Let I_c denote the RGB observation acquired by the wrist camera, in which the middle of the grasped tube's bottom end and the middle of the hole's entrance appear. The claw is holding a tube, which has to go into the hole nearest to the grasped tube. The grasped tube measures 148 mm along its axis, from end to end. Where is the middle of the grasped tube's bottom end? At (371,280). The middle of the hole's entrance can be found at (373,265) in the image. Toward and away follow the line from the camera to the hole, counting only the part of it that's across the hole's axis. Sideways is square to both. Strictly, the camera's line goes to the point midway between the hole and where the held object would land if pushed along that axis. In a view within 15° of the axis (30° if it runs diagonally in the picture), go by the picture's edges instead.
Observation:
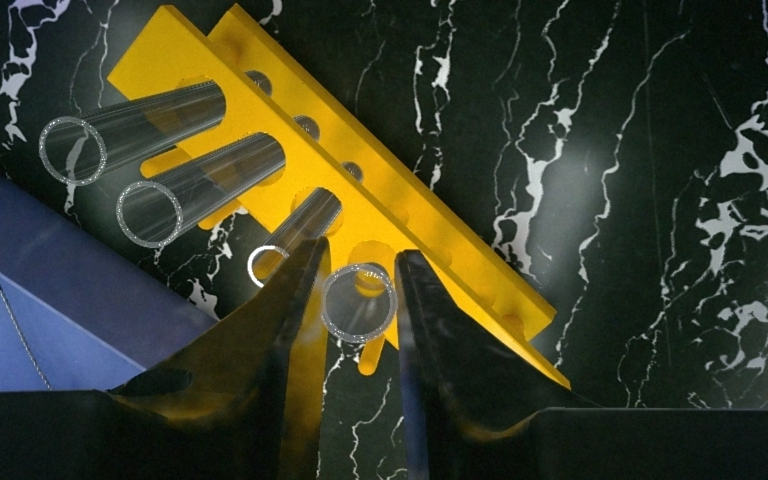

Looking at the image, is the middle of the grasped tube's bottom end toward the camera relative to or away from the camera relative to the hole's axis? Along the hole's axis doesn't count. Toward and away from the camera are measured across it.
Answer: away
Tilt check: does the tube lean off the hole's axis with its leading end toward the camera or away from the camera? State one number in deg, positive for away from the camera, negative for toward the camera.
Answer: 20
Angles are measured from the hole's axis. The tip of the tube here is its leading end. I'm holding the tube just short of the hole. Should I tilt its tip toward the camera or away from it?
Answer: Toward the camera.
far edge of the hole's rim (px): (363,288)
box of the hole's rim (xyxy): [347, 240, 399, 290]
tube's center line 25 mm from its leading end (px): (370,282)
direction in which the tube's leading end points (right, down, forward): [0.00, 0.03, 1.00]
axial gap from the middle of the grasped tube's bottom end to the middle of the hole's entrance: 3.5 mm
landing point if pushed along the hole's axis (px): (372,277)
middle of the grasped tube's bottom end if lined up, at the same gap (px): (372,268)
